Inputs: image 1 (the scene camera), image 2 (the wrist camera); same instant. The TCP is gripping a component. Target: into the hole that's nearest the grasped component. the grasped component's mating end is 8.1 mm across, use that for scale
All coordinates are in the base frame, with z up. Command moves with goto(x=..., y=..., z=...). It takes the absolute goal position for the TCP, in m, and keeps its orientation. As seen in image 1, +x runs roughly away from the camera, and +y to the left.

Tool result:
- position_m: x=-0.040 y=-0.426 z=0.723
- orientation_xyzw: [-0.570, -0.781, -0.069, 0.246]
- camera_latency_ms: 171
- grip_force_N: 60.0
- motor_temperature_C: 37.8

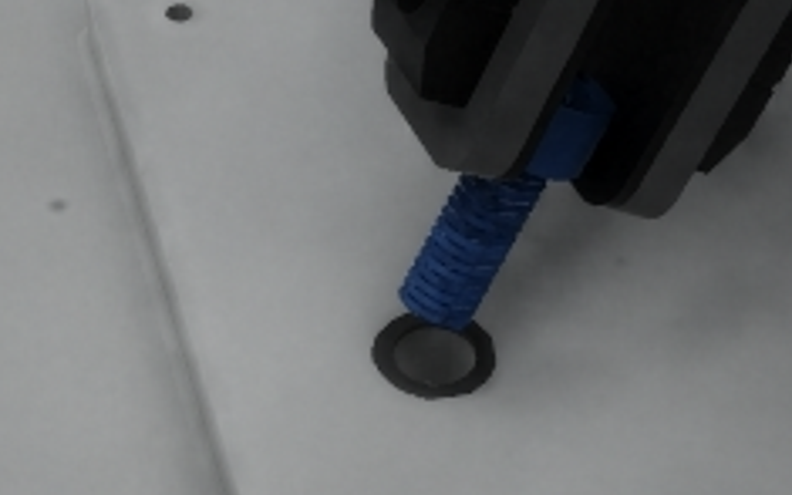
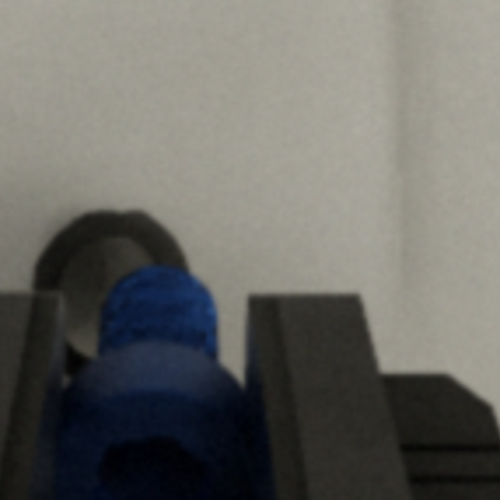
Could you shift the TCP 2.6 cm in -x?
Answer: goto(x=-0.066, y=-0.426, z=0.723)
